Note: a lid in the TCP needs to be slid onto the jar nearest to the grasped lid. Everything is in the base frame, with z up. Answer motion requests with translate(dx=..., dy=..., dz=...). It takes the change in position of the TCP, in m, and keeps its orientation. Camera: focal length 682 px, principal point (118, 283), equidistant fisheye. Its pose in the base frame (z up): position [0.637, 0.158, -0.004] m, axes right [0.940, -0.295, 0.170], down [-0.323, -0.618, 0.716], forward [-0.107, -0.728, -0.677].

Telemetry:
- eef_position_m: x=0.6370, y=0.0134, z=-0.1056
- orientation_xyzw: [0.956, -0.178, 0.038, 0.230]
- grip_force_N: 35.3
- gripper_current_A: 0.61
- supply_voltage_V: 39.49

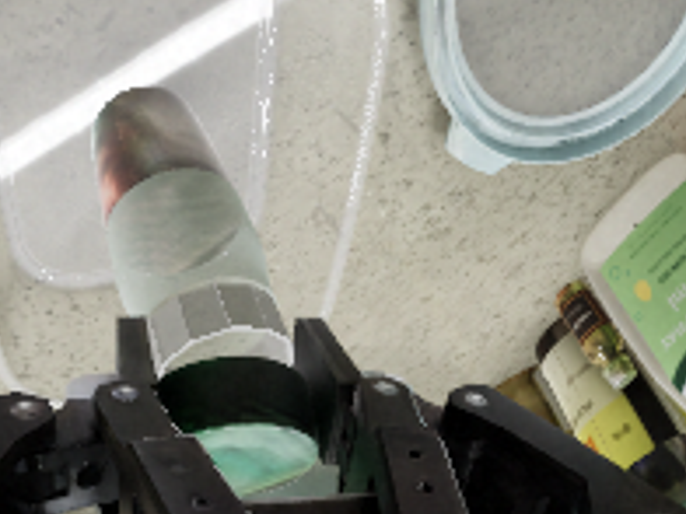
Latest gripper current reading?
0.61 A

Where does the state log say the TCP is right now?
x=0.6370, y=0.0134, z=-0.1056

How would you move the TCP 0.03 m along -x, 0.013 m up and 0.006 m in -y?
translate(dx=-0.0300, dy=-0.0060, dz=0.0130)
